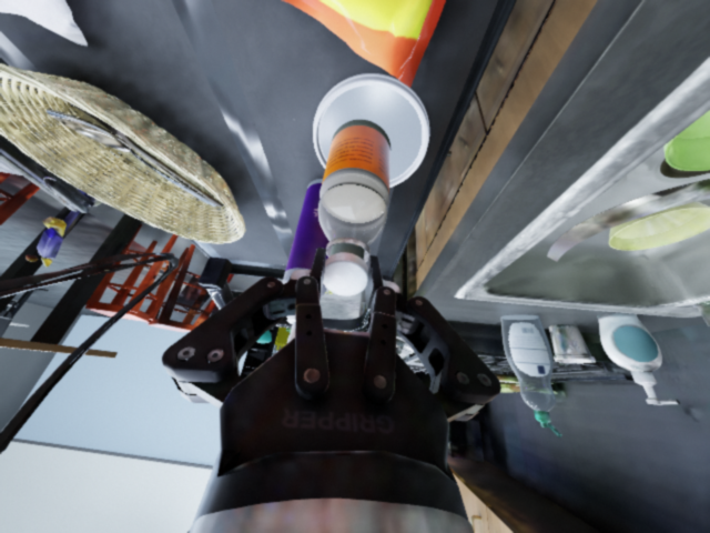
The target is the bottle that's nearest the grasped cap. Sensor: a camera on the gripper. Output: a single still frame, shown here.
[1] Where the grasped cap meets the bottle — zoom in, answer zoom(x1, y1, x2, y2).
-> zoom(300, 220, 420, 340)
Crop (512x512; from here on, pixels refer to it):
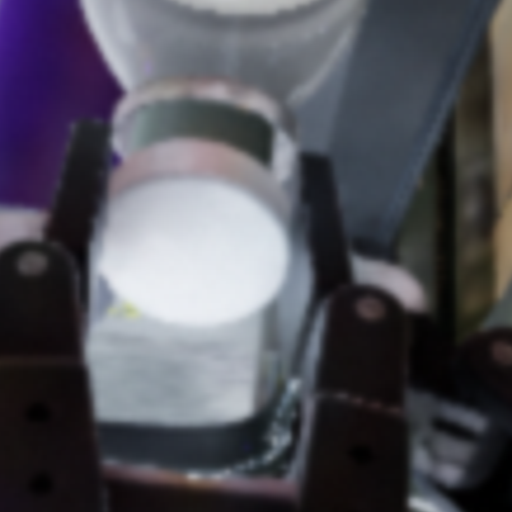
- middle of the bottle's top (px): (206, 151)
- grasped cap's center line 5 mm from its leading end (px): (192, 239)
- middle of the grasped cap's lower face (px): (195, 220)

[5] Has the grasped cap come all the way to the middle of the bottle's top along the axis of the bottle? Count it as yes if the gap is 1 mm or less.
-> no

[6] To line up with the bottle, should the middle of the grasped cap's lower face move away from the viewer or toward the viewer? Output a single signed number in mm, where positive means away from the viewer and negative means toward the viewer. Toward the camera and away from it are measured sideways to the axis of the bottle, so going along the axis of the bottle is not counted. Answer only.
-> 0.2

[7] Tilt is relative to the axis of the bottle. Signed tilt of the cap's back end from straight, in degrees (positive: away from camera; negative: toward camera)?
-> -23°

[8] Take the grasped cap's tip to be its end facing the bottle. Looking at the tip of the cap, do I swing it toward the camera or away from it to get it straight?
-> Toward
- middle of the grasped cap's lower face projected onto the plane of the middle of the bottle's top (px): (204, 150)
